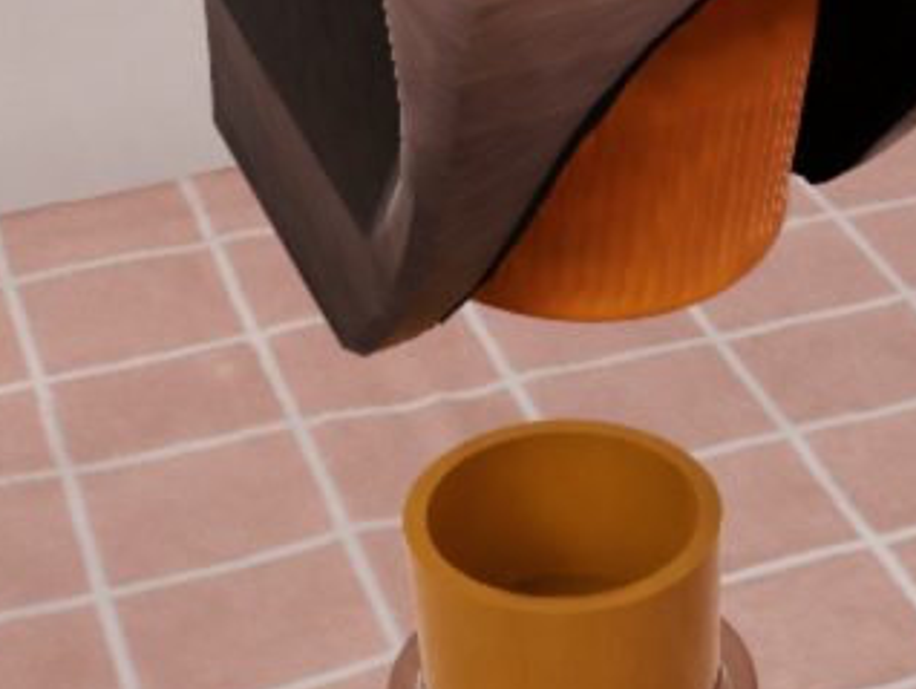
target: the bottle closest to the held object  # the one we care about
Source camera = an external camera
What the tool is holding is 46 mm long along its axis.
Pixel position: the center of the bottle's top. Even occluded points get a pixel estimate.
(562, 510)

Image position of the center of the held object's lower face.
(566, 174)

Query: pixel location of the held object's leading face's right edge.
(786, 188)

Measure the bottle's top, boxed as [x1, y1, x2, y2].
[403, 419, 722, 613]

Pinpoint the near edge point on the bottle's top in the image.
(565, 614)

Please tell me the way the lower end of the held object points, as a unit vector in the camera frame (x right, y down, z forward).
[-0.12, 0.66, 0.74]

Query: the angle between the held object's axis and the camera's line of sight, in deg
51.3°

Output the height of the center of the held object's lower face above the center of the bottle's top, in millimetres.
30 mm

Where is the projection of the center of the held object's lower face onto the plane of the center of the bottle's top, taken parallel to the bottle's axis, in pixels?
(577, 519)

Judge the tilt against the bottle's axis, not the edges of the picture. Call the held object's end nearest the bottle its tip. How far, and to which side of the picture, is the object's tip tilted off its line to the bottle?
6.9° to the left

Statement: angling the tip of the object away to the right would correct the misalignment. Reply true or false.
true

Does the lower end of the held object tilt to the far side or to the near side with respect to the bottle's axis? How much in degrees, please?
Far side, 10.8°

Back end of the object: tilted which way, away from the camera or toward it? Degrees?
Toward the camera, 10.8°

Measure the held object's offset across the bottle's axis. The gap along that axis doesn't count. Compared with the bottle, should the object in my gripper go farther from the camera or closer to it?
It should go farther from the camera.
